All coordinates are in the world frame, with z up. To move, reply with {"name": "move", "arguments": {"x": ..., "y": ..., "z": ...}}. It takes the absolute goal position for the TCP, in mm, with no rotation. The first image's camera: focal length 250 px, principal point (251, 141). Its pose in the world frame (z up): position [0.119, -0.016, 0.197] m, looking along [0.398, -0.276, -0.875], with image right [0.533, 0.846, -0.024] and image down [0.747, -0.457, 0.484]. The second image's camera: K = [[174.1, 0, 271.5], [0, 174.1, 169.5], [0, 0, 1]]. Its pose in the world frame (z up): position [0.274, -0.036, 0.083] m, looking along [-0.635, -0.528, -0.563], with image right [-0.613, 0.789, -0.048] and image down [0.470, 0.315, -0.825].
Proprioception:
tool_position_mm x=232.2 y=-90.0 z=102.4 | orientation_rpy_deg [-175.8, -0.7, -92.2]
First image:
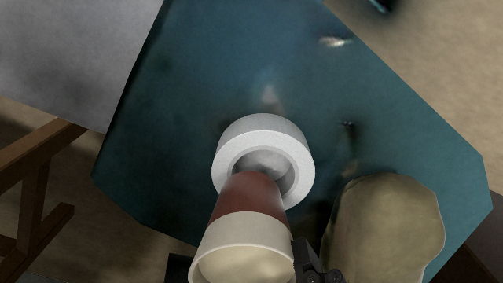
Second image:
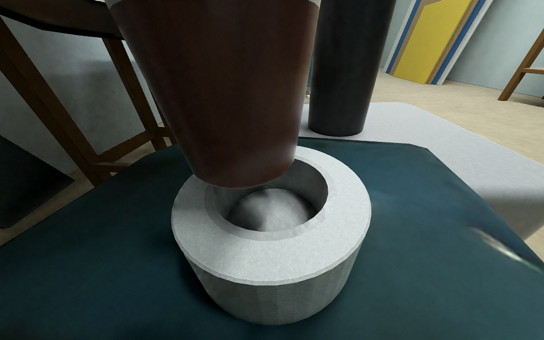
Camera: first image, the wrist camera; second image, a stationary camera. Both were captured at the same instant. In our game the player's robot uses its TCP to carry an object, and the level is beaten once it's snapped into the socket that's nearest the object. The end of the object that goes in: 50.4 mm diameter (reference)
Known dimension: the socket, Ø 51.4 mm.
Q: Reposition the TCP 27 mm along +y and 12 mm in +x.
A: {"name": "move", "arguments": {"x": 244.2, "y": -63.0, "z": 102.4}}
